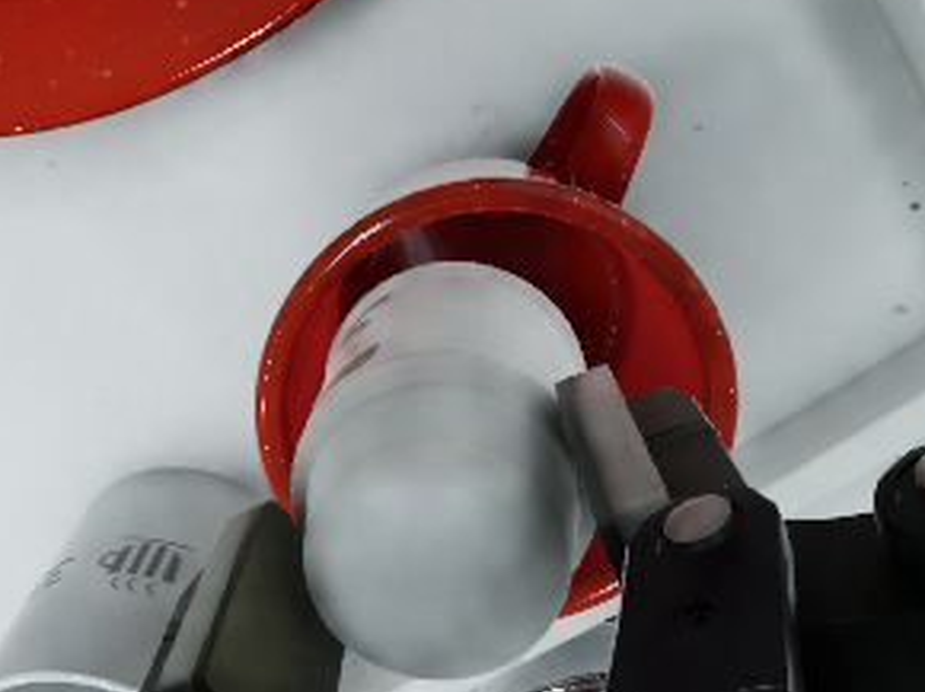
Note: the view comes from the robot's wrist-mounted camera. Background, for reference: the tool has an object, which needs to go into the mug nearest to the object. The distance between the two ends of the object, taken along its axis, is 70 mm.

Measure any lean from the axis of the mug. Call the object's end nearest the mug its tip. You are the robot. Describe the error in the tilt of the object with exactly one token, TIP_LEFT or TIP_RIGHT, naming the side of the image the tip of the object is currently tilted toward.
TIP_RIGHT
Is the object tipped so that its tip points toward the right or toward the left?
Its tip points toward the right.
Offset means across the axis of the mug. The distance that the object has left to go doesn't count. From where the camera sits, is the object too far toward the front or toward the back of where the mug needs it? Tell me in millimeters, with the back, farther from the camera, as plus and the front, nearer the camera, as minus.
-10.7 mm
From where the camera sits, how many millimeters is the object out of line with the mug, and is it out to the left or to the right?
7.3 mm, to the left
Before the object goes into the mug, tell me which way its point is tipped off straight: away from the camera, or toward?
Away
